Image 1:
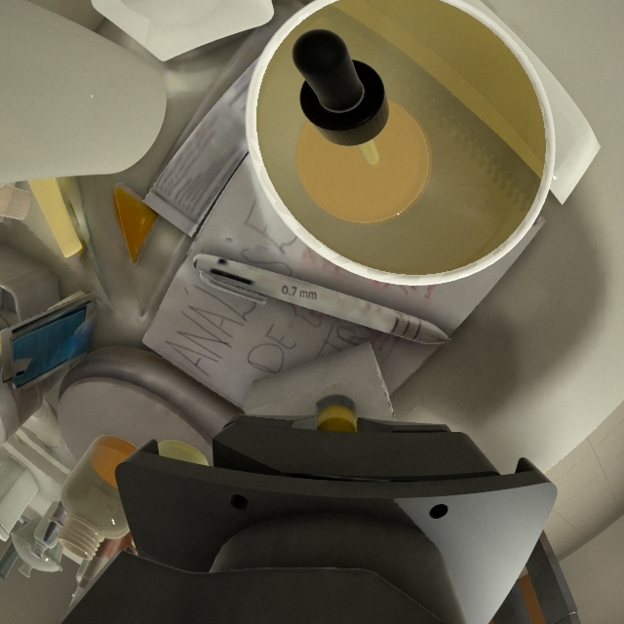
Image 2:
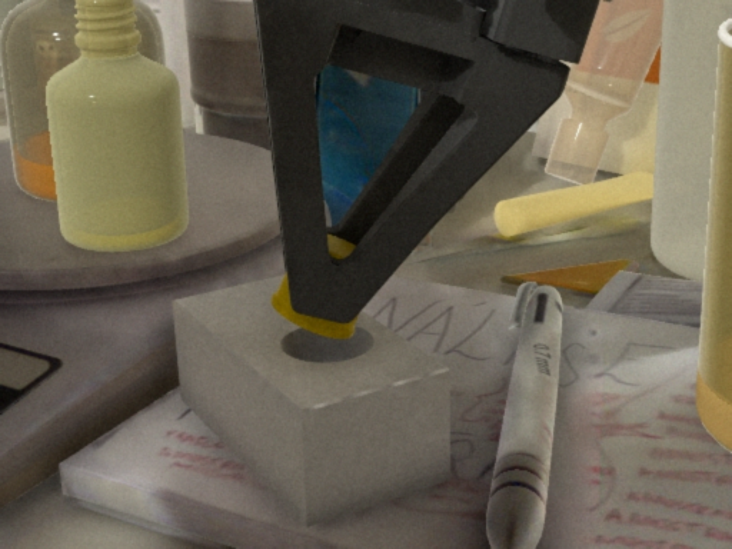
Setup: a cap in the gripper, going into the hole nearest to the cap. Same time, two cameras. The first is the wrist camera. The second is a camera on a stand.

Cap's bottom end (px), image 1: (336, 425)
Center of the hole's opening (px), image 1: (335, 411)
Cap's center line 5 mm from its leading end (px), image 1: (336, 427)
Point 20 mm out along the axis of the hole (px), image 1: (336, 437)
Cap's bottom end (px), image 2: (311, 317)
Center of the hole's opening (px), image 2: (327, 342)
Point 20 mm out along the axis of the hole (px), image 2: (324, 266)
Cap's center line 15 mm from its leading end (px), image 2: (335, 263)
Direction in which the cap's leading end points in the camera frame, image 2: [-0.39, 0.88, 0.25]
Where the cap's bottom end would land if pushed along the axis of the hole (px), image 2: (313, 344)
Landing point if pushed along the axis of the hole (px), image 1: (335, 416)

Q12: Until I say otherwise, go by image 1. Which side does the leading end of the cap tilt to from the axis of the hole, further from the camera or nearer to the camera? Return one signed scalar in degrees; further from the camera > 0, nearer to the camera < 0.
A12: 26

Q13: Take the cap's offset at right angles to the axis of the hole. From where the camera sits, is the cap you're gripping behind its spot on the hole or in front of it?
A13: Behind

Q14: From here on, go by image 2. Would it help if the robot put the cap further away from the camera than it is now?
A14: Yes

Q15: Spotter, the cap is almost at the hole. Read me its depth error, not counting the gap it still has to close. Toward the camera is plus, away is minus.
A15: +1 mm
